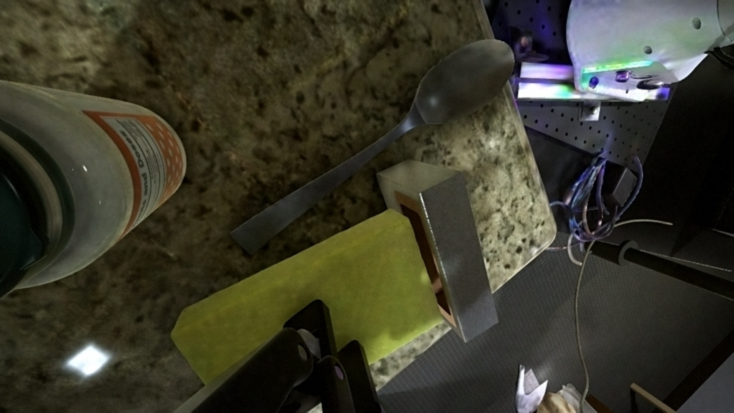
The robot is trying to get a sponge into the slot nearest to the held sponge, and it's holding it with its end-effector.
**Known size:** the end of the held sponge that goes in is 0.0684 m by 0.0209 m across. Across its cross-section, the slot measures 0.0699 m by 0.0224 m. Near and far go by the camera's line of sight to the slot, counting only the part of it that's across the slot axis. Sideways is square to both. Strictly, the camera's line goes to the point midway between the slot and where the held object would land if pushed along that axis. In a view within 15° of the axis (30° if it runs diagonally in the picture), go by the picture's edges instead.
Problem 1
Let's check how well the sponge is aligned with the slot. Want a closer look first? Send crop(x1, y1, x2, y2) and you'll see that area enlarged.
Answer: crop(100, 3, 510, 413)
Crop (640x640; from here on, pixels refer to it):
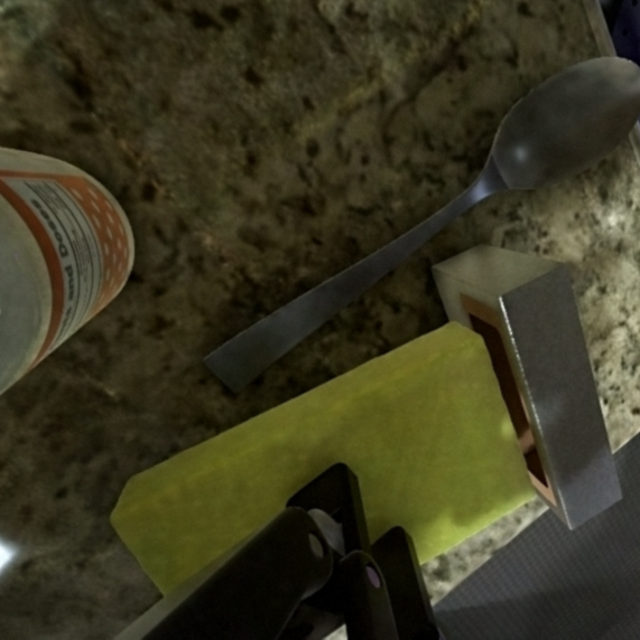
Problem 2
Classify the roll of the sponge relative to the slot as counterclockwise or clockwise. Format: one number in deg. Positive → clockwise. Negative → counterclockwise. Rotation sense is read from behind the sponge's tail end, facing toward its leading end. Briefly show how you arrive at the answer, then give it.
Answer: Across its leading end, its midline runs from [470, 325] to [524, 481]
Matched to the slot, that would run from [472, 326] to [522, 479]
So it's rolled about 3° counterclockwise
Final answer: -3
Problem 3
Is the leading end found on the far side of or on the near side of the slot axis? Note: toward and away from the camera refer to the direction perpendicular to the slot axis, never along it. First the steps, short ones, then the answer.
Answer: Leading end at [499, 408], slot at [509, 403]
Gap along the axis ≈ 5.5 mm
Pushed straight in, it lands at [512, 401]
Its miss has a component of 3.2 px to the near side
Scale that way ≈ 0.83 px/mm
Offset = 3.2 / 0.83 = 3.9 mm
Final answer: Near side
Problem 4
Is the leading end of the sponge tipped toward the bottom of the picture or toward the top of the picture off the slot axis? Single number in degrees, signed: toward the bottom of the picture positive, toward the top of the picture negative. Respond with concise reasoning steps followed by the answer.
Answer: Leading end at [499, 408]
50 mm back along its center line: [371, 477]
If it were straight, that would be at [372, 478]
The difference has a component of 0.7 px toward the top of the picture
At about 3.11 px/mm, that's 0.7 / 3.11 = 0.2 mm
Its tail end leans asin(0.2 / 50) = 0° that way
Final answer: 0
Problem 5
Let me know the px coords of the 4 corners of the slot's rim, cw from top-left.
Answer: [467, 312], [498, 328], [549, 491], [517, 459]
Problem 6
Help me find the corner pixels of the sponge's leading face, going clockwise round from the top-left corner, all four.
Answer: [457, 318], [484, 332], [540, 496], [510, 467]
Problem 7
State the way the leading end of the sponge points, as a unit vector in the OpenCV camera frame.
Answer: [0.88, -0.42, 0.21]
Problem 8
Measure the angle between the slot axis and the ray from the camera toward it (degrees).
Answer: 73°
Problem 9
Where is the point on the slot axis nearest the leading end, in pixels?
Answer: [496, 410]
